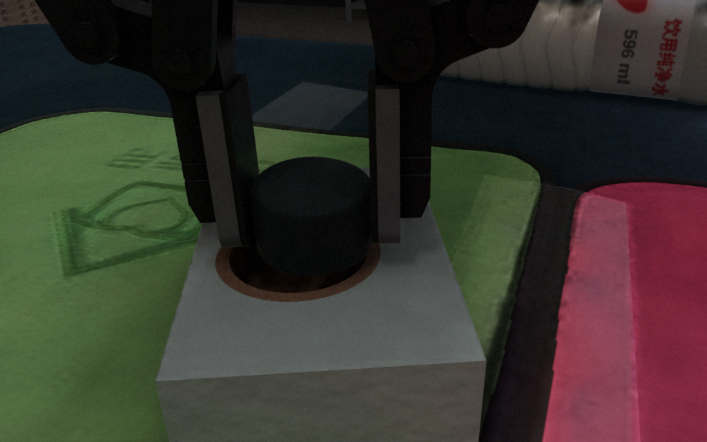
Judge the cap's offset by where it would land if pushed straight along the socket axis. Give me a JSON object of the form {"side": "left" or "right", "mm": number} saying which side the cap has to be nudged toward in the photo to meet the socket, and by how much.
{"side": "left", "mm": 5}
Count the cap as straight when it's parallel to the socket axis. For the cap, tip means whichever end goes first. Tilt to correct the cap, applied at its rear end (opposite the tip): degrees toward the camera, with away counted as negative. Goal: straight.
-4°
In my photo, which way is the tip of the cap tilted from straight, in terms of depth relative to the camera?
Away from the camera
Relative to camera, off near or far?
Near
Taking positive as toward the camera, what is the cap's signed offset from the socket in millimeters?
+1 mm
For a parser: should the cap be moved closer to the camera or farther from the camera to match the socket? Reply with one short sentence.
It should be moved farther from the camera.
